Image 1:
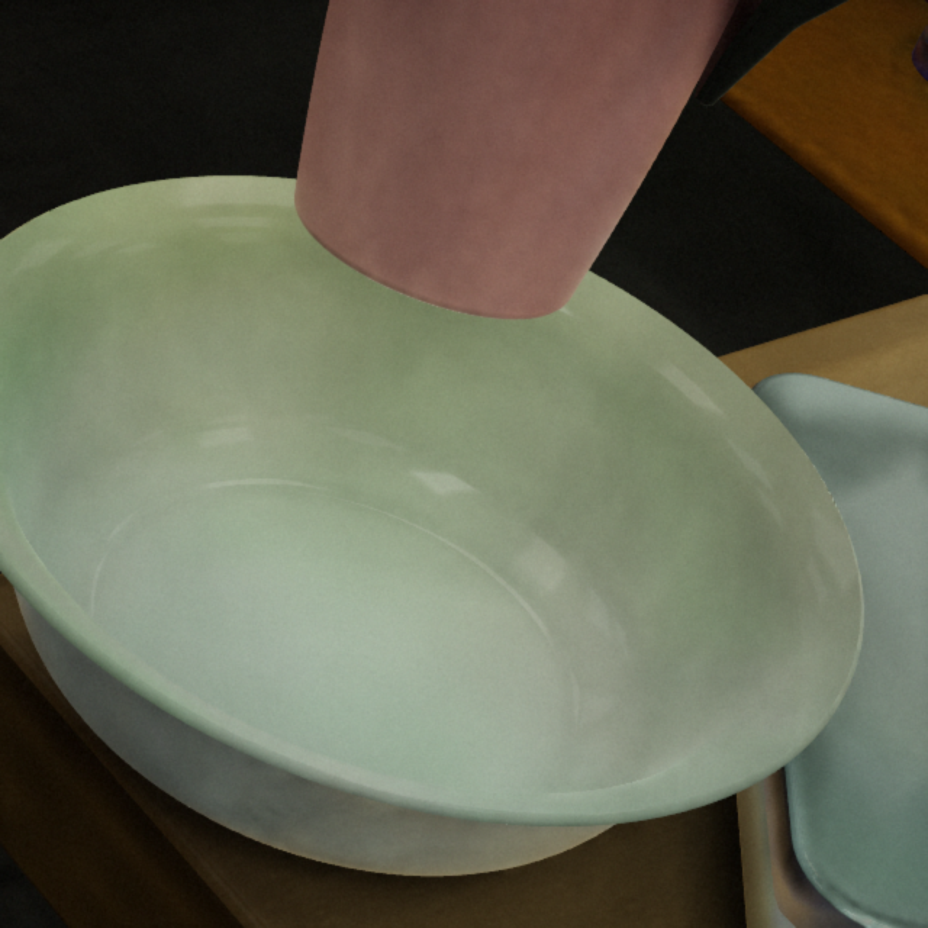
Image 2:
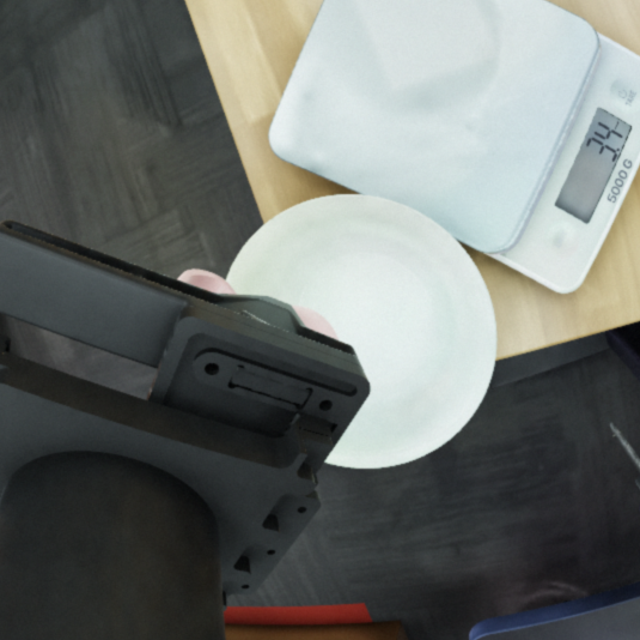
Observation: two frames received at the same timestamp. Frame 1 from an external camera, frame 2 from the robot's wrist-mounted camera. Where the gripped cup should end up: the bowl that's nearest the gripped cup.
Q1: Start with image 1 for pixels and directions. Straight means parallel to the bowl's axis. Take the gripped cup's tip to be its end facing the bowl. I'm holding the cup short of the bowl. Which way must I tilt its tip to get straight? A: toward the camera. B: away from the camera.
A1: B

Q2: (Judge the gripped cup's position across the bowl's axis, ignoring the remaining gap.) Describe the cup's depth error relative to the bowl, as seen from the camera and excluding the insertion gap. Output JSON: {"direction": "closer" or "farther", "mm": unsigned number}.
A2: {"direction": "farther", "mm": 17.2}

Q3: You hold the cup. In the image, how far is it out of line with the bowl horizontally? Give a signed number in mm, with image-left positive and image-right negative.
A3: +9.5 mm

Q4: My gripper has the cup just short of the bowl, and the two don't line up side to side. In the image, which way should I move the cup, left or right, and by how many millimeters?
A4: Right, 9.5 mm

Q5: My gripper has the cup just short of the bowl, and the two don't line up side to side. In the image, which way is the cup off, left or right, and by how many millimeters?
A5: Left, 9.5 mm
